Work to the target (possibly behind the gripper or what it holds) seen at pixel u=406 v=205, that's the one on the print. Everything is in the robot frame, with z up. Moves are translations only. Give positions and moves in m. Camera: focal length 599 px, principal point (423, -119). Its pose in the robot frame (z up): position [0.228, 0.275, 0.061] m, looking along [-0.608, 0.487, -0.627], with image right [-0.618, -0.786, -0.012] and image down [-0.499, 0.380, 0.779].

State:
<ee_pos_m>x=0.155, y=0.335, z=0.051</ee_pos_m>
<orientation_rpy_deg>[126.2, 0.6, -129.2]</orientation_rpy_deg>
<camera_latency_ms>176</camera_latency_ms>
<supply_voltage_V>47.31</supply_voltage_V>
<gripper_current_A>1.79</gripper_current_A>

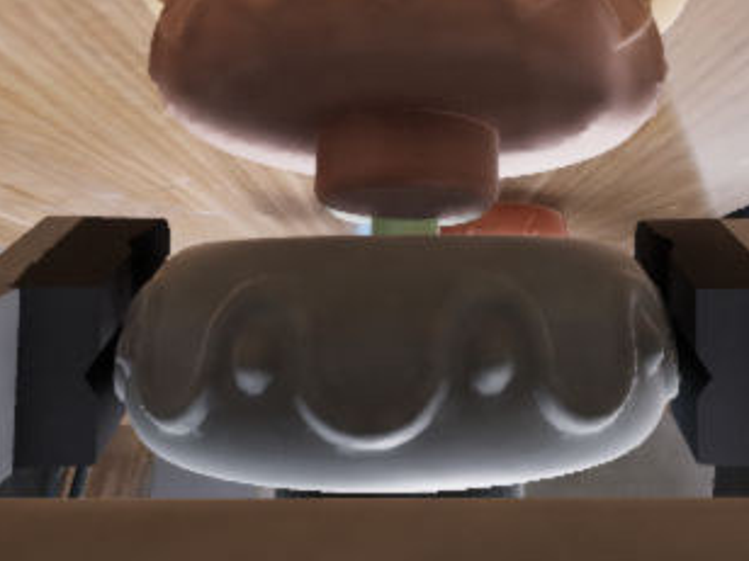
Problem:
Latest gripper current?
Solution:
1.79 A
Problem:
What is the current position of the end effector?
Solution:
x=0.155, y=0.335, z=0.051
